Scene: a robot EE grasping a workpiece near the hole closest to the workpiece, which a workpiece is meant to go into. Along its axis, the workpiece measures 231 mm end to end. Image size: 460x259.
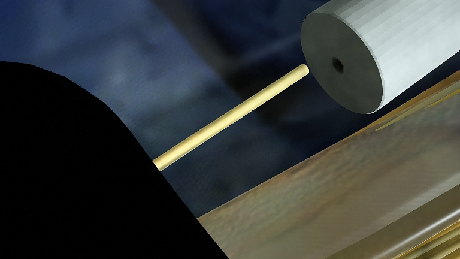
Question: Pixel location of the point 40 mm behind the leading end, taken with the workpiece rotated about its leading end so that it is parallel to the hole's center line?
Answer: (204, 135)
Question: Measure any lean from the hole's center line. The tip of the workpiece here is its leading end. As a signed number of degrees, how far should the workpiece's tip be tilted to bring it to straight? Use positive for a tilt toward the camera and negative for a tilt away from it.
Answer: +5°
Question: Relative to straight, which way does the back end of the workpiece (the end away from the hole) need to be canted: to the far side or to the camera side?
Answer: Far side
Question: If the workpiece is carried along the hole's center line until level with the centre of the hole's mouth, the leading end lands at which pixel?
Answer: (334, 49)
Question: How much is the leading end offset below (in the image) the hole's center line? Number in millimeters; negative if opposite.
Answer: -5.2
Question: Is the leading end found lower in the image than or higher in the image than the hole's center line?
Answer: Higher
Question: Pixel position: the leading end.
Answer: (305, 68)
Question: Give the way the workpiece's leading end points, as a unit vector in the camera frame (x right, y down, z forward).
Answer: [0.79, -0.54, 0.29]
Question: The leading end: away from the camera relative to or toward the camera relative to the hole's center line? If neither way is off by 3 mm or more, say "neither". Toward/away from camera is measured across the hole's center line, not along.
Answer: Toward
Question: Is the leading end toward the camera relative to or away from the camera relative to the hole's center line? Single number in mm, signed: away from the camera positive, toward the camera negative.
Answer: -3.7
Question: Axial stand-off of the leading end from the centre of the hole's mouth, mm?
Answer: 12.6 mm
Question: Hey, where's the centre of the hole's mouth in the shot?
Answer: (338, 65)
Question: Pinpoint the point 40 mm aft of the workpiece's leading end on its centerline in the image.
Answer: (206, 135)
